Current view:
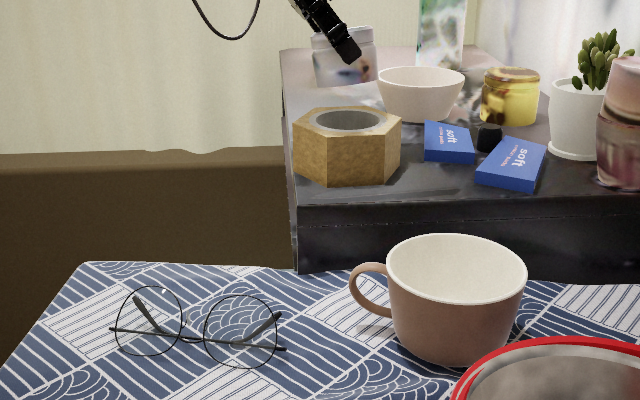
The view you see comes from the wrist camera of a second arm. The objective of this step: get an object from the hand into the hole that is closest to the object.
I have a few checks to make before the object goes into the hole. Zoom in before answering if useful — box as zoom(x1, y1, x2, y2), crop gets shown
zoom(280, 50, 400, 170)
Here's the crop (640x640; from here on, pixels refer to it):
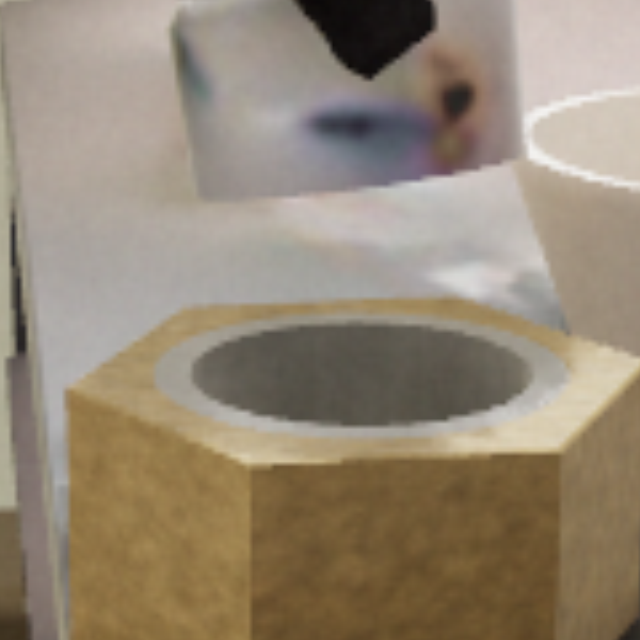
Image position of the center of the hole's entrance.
[360, 372]
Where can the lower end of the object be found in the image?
[361, 174]
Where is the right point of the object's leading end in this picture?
[529, 152]
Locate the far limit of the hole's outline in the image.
[361, 322]
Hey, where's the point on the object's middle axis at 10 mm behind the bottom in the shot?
[354, 117]
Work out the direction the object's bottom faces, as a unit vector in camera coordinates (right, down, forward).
[0.13, 0.96, 0.25]
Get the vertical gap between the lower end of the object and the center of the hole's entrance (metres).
0.0366
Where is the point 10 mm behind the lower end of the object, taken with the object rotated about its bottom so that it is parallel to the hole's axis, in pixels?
[361, 118]
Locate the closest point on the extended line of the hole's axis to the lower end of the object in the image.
[363, 175]
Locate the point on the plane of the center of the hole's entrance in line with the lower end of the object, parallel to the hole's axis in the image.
[358, 371]
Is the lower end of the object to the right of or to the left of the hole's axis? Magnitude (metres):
0.0004 m left
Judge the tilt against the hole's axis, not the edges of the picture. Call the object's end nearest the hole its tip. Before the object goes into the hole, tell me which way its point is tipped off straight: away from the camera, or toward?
Toward
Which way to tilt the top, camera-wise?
Toward the camera.
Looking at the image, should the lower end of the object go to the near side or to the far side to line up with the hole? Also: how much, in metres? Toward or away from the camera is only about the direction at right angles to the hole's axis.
Hard to tell from this view: somewhere between 0.0050 m to the near side and 0.0080 m to the far side. I'd look again from closer, or from another side.
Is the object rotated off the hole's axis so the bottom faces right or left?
right
